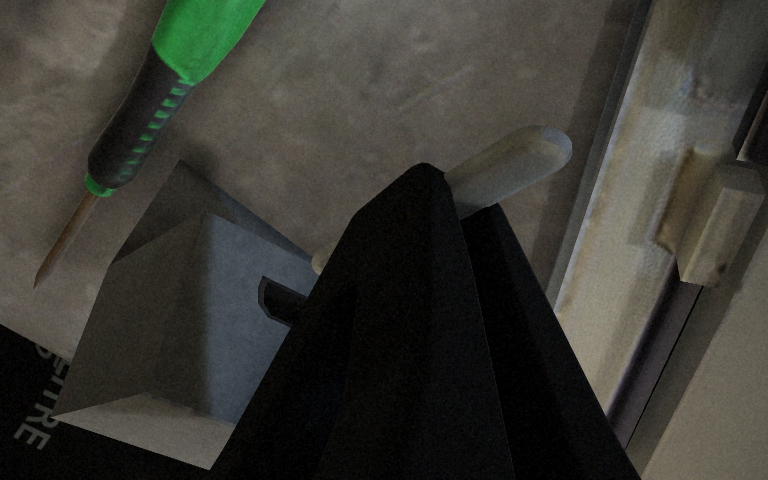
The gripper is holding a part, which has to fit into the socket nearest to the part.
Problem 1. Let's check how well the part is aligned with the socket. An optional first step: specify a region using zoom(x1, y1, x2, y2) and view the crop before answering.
zoom(240, 210, 370, 340)
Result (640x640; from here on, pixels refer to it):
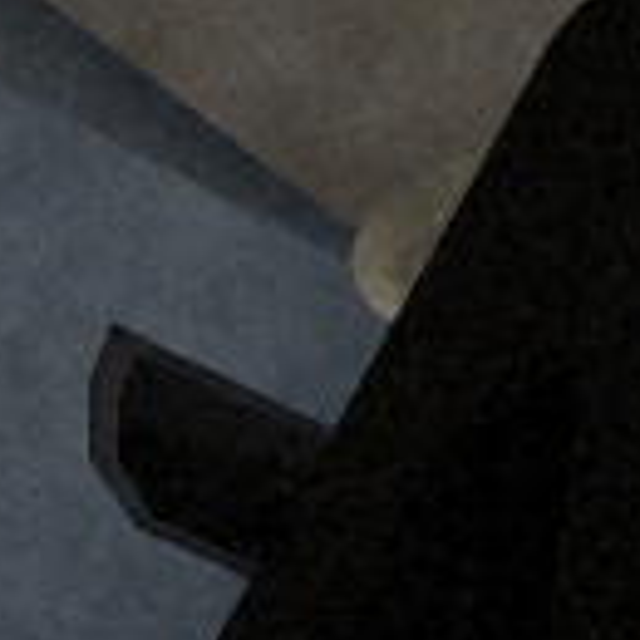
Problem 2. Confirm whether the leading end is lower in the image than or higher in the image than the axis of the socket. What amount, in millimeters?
2.6 mm higher
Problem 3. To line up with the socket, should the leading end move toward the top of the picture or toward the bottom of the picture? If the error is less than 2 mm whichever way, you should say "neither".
Down
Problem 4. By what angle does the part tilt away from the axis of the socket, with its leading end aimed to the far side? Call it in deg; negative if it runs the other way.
4
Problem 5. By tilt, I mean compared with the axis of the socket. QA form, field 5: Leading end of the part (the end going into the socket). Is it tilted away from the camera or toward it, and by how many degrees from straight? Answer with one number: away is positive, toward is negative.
4°
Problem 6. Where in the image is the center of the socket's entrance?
(236, 477)
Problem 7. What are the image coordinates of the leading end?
(406, 318)
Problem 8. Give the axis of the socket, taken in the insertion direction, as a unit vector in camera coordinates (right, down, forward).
[-0.61, 0.24, 0.75]
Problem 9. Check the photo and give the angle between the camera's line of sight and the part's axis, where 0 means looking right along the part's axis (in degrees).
33
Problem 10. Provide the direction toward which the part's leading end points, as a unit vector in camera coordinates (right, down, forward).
[-0.53, 0.30, 0.79]
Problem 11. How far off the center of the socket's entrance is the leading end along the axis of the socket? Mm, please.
10.6 mm
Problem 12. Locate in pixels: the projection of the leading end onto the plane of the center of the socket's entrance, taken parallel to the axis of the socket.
(209, 392)
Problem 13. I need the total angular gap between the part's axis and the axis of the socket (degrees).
6
